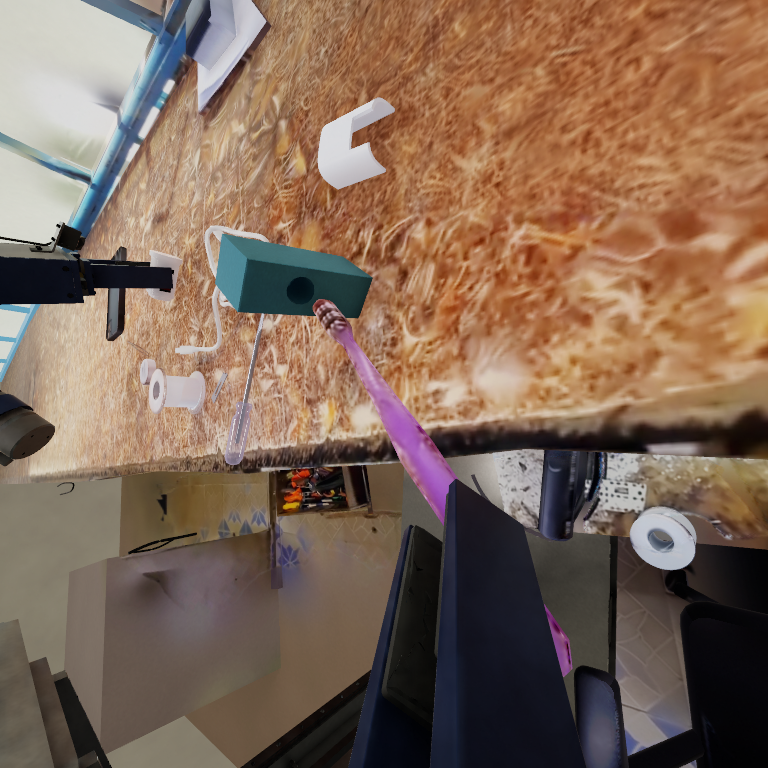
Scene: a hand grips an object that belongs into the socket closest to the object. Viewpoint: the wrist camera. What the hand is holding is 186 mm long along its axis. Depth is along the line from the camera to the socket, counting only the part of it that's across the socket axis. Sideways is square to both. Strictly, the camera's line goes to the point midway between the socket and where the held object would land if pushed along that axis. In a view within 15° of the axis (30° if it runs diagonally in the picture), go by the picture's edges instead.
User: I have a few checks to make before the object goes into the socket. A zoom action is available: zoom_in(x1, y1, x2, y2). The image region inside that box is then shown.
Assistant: zoom_in(280, 260, 410, 390)
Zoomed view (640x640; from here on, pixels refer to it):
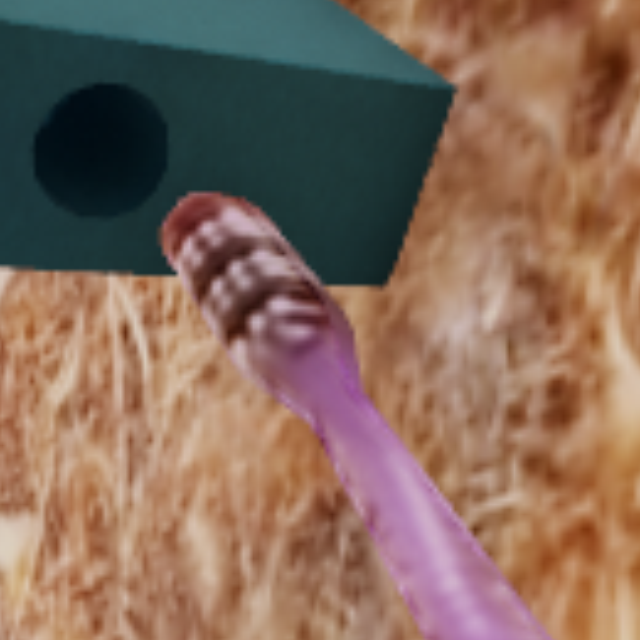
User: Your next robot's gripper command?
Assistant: Tilt the object's back end 9 degrees up in the image and 3 degrees away from the camera, pivoting on its leading end. Shift the object 2.7 mm down in the image and 2.6 mm away from the camera. Then slide it straight in.
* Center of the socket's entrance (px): [102, 154]
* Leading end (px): [203, 216]
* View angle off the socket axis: 37 degrees
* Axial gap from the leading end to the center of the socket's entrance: 24.9 mm
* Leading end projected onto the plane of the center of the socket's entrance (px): [103, 126]
